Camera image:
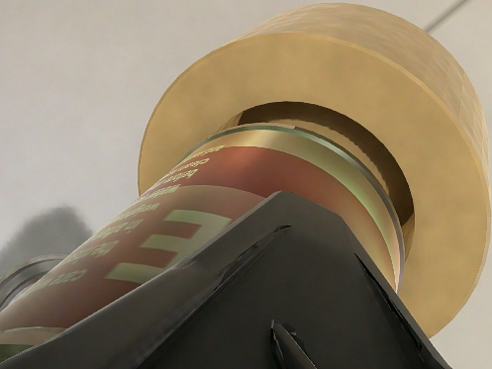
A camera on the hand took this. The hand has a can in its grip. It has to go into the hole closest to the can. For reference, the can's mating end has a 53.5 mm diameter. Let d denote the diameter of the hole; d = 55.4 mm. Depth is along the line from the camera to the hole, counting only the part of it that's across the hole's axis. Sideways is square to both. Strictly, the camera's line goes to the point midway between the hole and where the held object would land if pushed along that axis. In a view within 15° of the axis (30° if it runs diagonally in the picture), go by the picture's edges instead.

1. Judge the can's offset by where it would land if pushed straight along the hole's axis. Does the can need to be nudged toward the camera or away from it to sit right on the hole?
Away from it

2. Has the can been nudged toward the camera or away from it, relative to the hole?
Toward it

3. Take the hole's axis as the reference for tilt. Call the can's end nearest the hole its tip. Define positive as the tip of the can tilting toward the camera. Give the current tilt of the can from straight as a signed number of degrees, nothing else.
-4

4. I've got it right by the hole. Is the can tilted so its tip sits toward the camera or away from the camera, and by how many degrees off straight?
Tip away from the camera, 4°

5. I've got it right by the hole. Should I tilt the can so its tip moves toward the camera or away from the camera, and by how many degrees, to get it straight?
Tip toward the camera, 4°
